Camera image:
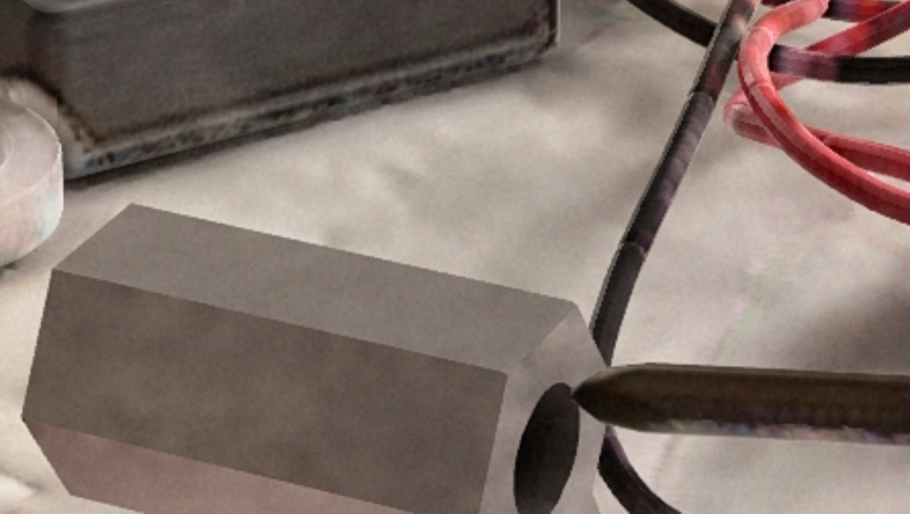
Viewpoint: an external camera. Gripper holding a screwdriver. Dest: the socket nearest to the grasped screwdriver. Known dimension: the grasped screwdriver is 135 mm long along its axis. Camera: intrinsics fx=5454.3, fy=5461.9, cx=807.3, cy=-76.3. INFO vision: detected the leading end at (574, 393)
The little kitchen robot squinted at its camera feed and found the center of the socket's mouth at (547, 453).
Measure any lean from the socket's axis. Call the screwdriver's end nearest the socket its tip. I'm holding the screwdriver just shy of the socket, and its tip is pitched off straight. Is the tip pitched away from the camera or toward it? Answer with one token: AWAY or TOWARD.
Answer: AWAY
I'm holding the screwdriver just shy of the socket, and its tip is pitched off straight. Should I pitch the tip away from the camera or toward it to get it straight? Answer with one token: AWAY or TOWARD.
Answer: TOWARD
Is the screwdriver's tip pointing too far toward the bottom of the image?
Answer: Yes
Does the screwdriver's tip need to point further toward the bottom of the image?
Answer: No
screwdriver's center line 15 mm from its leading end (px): (729, 404)
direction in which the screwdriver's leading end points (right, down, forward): [-0.89, -0.02, 0.45]
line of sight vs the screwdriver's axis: 61°
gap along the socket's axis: 2 mm
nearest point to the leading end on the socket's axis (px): (563, 457)
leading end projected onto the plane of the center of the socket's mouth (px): (558, 389)
